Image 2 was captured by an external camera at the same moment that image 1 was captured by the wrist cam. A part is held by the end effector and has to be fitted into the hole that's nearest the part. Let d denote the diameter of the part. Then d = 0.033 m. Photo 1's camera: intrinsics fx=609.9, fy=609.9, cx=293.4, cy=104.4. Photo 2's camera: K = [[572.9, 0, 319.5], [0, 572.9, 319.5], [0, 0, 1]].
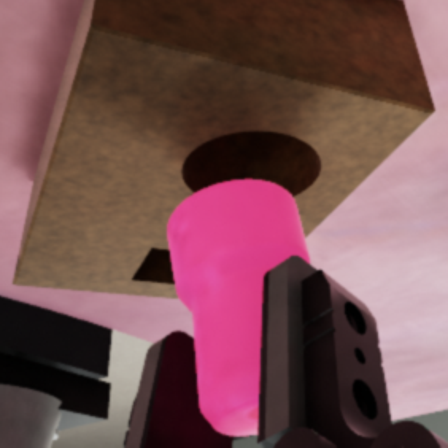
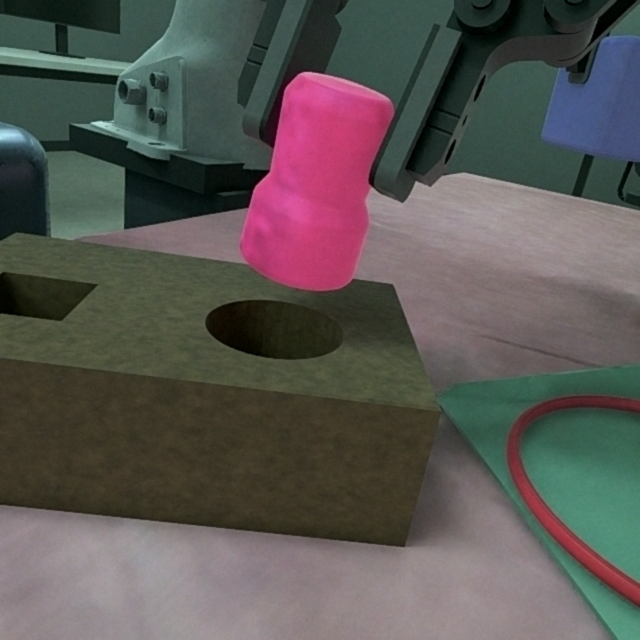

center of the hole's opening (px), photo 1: (252, 171)
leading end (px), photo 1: (231, 215)
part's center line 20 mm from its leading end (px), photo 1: (246, 286)
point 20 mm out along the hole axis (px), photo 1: (255, 237)
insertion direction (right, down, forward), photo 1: [-0.09, -0.78, 0.62]
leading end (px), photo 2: (295, 264)
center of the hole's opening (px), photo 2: (275, 326)
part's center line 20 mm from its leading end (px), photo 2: (315, 197)
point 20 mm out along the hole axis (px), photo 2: (284, 258)
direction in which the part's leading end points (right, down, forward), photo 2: [-0.27, 0.84, 0.47]
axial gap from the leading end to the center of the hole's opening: 16 mm
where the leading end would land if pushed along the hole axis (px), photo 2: (288, 317)
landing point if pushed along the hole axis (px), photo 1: (230, 160)
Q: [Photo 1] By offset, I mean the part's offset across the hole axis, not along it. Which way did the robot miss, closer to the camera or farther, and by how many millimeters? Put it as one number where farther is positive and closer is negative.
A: -6 mm
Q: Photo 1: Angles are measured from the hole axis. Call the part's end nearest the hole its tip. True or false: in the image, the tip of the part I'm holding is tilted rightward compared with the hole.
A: False
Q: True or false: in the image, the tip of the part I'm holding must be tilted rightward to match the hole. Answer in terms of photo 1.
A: True
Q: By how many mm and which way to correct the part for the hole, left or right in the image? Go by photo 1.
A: 6 mm right
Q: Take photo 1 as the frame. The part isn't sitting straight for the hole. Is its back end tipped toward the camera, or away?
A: Toward
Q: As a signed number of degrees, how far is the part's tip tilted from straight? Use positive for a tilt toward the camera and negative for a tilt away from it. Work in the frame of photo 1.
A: -4°
